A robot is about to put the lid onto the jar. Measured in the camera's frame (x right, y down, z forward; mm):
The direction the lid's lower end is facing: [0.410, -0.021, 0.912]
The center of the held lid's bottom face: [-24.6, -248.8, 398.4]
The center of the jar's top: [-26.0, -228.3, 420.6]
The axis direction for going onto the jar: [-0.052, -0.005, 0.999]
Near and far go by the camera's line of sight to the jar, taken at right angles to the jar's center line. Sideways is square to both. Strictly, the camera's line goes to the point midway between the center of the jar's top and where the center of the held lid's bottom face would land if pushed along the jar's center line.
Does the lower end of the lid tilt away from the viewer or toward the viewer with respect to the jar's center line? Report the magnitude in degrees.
away, 1 degree
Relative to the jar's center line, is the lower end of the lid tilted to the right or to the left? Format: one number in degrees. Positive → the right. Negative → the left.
27
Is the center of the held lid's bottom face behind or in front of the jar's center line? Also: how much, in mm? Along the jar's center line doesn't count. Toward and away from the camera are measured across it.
behind, 21 mm
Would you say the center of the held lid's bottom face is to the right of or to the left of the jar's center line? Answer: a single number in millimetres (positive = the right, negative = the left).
1
